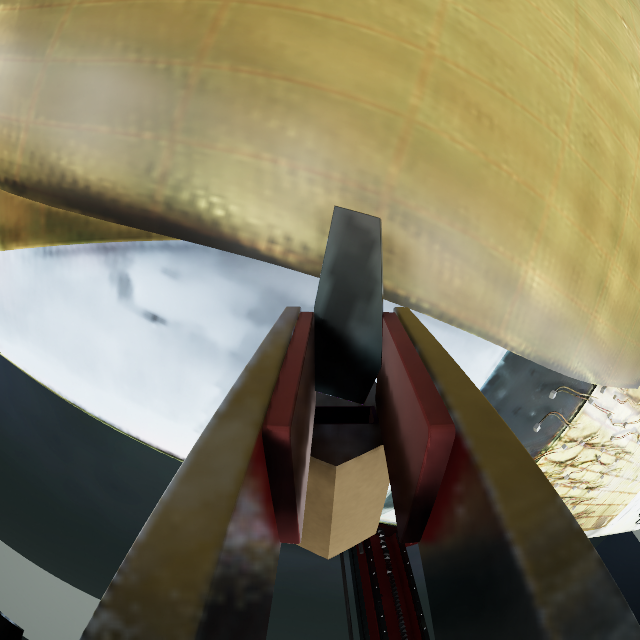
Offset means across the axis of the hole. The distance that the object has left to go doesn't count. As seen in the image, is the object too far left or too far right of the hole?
Too far right
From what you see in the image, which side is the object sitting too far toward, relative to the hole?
The right
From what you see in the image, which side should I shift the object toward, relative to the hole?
The left
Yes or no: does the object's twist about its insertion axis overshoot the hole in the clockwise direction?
Yes
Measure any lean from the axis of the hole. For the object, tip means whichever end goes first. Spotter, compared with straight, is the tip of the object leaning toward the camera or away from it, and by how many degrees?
Toward the camera, 12°
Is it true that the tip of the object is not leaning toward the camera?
No
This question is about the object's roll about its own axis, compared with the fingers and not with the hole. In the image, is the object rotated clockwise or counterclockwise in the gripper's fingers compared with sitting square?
clockwise
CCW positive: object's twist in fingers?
-14°
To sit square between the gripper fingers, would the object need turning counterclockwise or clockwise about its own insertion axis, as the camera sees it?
Counterclockwise
